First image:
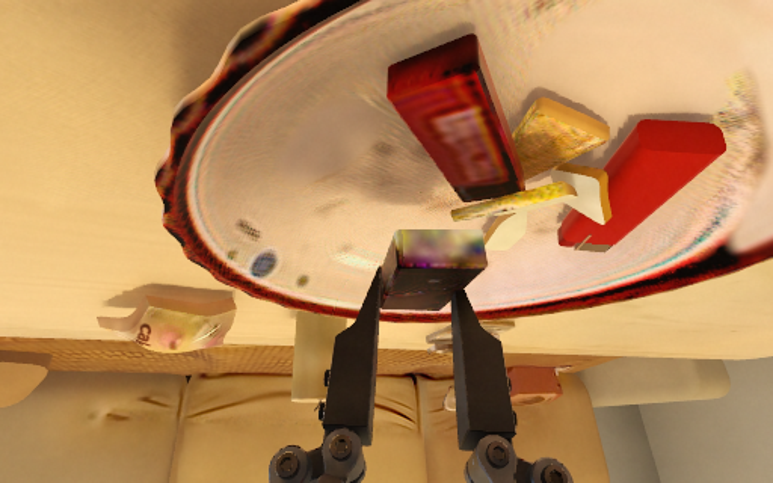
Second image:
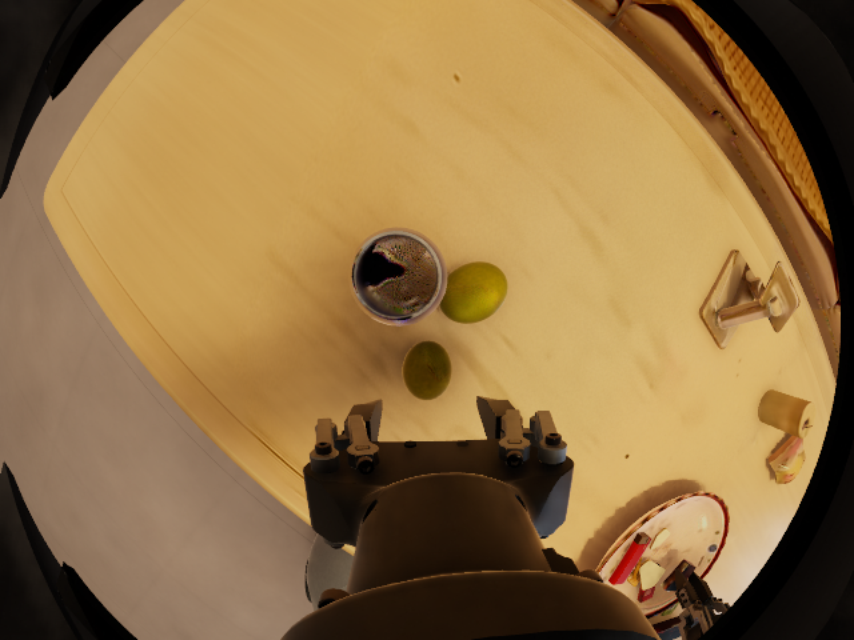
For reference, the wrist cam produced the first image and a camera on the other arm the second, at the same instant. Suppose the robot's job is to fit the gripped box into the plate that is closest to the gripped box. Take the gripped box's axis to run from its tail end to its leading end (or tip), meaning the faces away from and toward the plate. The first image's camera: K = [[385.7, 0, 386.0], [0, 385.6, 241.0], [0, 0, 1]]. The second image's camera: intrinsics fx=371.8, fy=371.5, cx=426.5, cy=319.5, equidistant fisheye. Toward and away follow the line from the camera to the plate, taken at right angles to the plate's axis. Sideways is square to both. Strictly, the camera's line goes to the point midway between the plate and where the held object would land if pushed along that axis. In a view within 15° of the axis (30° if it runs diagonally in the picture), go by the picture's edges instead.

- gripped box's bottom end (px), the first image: (421, 258)
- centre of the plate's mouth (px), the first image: (497, 251)
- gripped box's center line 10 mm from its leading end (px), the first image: (423, 284)
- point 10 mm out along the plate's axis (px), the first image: (501, 275)
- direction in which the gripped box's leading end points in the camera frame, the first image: [-0.04, -0.90, 0.44]
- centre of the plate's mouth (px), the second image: (664, 566)
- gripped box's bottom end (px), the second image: (676, 573)
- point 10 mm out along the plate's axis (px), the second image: (668, 571)
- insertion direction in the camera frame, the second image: [-0.02, -0.08, 1.00]
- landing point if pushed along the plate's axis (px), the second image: (675, 571)
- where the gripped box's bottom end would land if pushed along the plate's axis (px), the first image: (420, 245)

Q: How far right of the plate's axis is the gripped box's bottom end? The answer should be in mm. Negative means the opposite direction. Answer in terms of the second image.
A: +6.4

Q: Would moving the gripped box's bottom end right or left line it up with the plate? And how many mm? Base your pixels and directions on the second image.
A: left, 6.4 mm

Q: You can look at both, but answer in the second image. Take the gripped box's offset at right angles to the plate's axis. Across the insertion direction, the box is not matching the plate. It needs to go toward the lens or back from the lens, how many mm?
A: Toward the lens, 30.8 mm.
